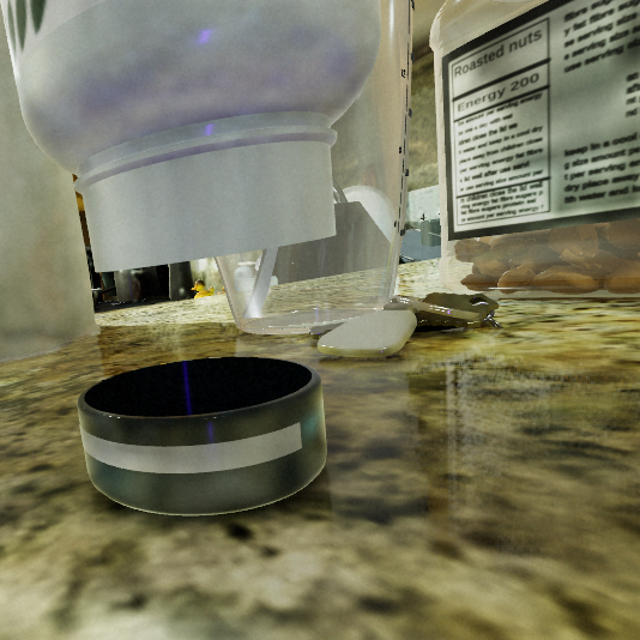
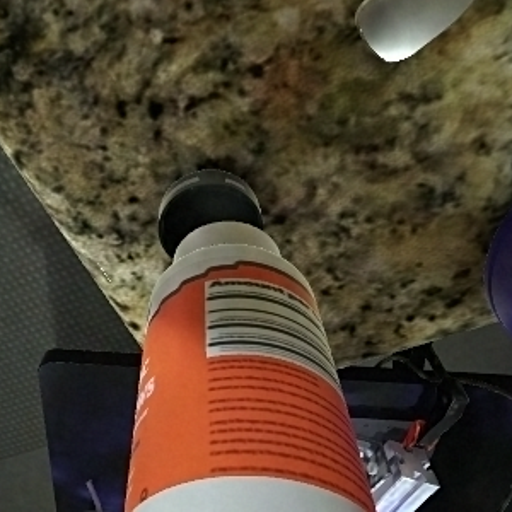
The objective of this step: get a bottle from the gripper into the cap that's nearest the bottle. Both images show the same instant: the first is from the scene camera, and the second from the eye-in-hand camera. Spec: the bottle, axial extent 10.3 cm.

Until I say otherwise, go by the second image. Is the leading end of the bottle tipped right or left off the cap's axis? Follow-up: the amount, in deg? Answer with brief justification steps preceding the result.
Leading end at (226, 265)
50 mm back along its center line: (236, 386)
If it were straight, that would be at (240, 379)
The difference has a component of 4.6 px left
At about 3.9 px/mm, that's 4.6 / 3.9 = 1.2 mm
Its back end leans asin(1.2 / 50) = 1° that way, so its leading end points right
Final answer: 1° right
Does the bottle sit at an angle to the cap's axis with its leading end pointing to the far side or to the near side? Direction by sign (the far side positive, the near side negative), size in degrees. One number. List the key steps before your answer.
Leading end at (226, 265)
50 mm back along its center line: (236, 386)
If it were straight, that would be at (240, 379)
The difference has a component of 6.6 px to the far side
At about 2.74 px/mm, that's 6.6 / 2.74 = 2.4 mm
Its back end leans asin(2.4 / 50) = 3° that way, so its leading end points to the near side
Final answer: -3
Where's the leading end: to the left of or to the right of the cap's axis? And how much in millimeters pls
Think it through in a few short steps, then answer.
Leading end at (226, 265), cap at (210, 231)
Gap along the axis ≈ 20.6 mm
Pushed straight in, it lands at (222, 234)
Its miss has a component of 12.3 px right
Scale that way ≈ 2.66 px/mm
Offset = 12.3 / 2.66 = 4.6 mm
Final answer: 4.6 mm right
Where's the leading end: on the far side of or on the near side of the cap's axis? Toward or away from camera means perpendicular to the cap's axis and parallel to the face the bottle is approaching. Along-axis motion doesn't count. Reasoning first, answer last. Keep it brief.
The second image: leading end at (226, 265), cap at (210, 231)
The first image: leading end at (209, 253), cap at (193, 381)
Let g be the gap along the axis, d the offset away from the second image's camera, and s the offset to the right in the second image
s ≈ 4.6 mm
In the second image it looks 12.3 mm out along the axis: 0.53 g + 0.85 d - 0.02 s = 12.3
In the first image it looks 19.8 mm out along the axis: 0.97 g - 0.23 d + 0.04 s = 19.8
Solving: g = 20.6 mm, d = 1.7 mm
Final answer: far side
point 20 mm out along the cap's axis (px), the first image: (179, 261)
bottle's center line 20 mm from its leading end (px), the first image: (193, 120)
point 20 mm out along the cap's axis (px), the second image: (212, 261)
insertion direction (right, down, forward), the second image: [0.07, -0.48, 0.87]
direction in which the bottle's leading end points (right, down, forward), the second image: [0.08, -0.52, 0.85]
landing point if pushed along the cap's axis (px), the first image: (223, 379)
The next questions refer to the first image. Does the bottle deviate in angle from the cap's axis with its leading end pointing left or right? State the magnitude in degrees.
1° right
